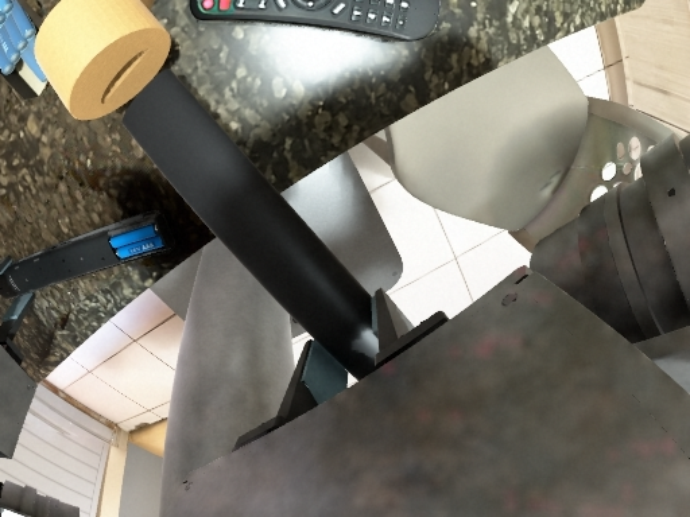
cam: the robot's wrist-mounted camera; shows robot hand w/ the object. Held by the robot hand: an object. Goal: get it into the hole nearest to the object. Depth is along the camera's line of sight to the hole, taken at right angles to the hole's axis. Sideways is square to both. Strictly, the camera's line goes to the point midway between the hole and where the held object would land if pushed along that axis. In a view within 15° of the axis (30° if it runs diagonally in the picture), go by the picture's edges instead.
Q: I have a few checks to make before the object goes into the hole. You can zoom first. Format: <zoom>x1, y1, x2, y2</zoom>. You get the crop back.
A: <zoom>0, 0, 400, 400</zoom>
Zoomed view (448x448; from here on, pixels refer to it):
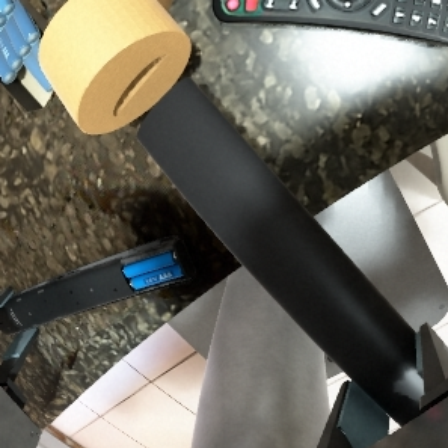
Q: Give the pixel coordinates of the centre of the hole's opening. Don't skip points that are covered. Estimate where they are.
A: [135, 84]
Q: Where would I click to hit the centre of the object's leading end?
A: [158, 107]
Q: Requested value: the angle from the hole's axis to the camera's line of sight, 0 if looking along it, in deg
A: 60°
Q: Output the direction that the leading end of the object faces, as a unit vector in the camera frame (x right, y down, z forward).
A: [-0.64, -0.73, -0.23]
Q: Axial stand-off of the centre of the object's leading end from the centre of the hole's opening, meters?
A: 0.018 m
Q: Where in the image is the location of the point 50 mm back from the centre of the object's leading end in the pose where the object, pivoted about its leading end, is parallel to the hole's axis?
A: [222, 187]
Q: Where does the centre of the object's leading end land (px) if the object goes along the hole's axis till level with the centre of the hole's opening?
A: [138, 82]
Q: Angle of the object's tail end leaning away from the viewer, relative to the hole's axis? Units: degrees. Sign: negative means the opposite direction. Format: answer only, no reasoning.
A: -5
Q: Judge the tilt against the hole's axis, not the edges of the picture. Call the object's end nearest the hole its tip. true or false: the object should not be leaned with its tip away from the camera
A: true
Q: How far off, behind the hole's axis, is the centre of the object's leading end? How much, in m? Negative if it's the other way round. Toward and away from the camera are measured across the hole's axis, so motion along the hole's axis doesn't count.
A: 0.000
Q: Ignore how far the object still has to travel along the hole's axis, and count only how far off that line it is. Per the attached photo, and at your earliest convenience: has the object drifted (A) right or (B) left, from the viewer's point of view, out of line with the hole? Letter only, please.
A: A
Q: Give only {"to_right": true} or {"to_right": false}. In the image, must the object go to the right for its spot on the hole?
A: {"to_right": false}
